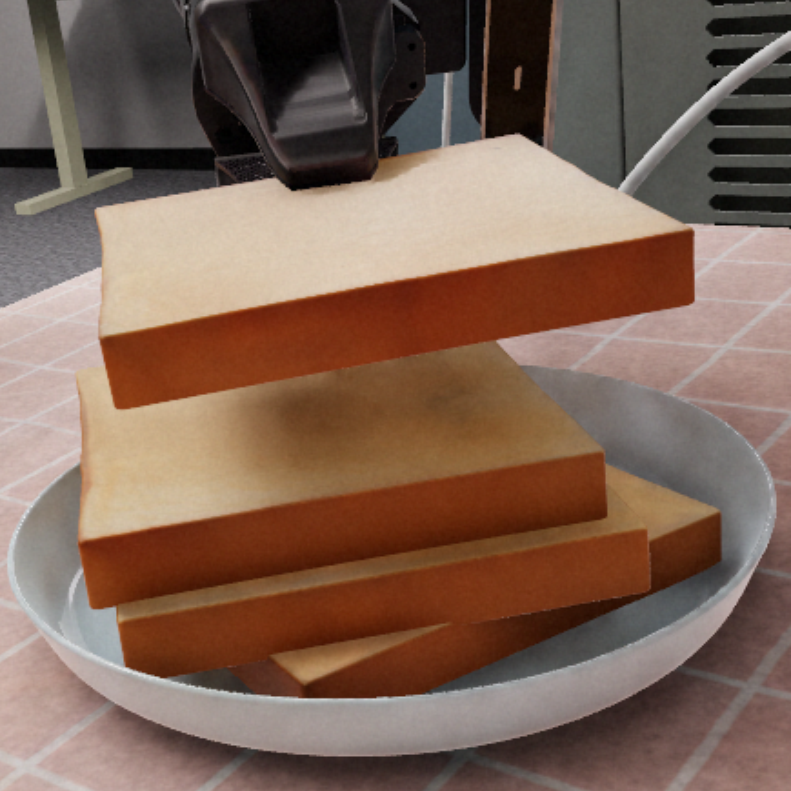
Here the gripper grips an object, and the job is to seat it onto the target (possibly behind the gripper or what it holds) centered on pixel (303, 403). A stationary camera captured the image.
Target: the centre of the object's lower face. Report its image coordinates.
(354, 282)

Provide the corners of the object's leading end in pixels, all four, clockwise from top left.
(106, 264), (524, 189), (700, 306), (114, 412)

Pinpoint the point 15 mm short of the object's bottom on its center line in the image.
(346, 217)

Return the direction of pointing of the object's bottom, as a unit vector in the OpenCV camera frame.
[0.16, 0.92, 0.36]

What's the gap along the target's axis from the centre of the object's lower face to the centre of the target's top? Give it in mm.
30.7 mm

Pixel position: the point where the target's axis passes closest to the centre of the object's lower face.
(287, 280)

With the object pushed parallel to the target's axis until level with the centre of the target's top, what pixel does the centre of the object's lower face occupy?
(368, 408)

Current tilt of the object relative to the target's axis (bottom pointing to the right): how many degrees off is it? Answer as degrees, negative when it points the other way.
1

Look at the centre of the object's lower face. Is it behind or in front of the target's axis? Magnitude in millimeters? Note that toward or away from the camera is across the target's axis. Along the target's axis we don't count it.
In front, 8.4 mm

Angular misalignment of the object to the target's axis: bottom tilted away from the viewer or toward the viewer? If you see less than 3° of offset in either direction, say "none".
none

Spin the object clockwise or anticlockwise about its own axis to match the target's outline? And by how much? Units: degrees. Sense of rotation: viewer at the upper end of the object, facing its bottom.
Anticlockwise, 1°

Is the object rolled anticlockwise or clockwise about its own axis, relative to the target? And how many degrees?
Clockwise, 1°

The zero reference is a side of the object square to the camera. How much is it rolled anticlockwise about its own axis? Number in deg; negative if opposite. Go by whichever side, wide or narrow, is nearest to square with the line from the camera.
8
